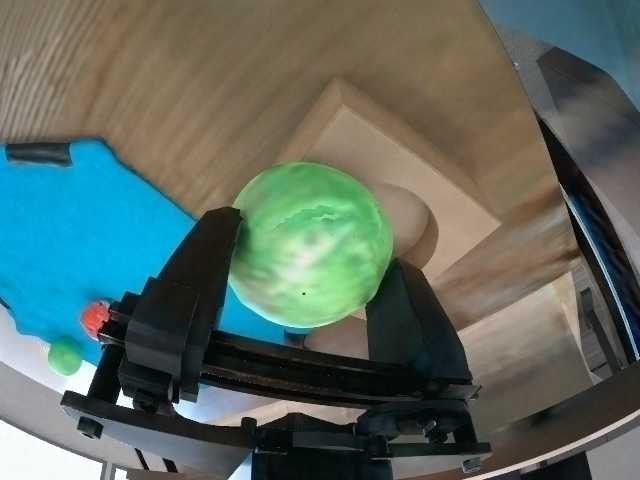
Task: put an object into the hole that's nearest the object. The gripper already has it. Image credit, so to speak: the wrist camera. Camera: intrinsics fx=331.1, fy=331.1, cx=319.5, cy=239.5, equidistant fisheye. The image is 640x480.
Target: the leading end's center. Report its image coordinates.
(305, 243)

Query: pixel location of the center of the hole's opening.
(367, 246)

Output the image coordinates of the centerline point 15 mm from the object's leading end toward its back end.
(305, 269)

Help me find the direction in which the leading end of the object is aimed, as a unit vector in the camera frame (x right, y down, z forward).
[-0.04, -0.57, 0.82]

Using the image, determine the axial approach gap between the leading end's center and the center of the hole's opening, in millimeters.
11 mm

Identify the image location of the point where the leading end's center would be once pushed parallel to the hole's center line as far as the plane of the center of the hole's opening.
(306, 222)

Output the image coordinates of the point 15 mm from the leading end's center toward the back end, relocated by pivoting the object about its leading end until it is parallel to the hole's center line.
(305, 274)

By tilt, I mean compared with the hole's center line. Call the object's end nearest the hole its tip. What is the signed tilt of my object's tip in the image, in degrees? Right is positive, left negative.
-1.9°

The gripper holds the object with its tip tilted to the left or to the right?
The tip is tilted to the left.

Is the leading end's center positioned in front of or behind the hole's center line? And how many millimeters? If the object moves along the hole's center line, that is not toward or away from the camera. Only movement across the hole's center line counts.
In front, 16 mm

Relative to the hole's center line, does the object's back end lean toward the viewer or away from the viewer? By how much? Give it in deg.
Toward, 8.9°

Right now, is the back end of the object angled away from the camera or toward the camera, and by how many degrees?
Toward the camera, 8.9 degrees

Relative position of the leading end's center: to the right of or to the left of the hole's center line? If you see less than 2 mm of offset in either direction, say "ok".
Left

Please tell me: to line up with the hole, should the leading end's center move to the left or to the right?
Right

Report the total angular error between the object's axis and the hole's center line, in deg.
9.1°
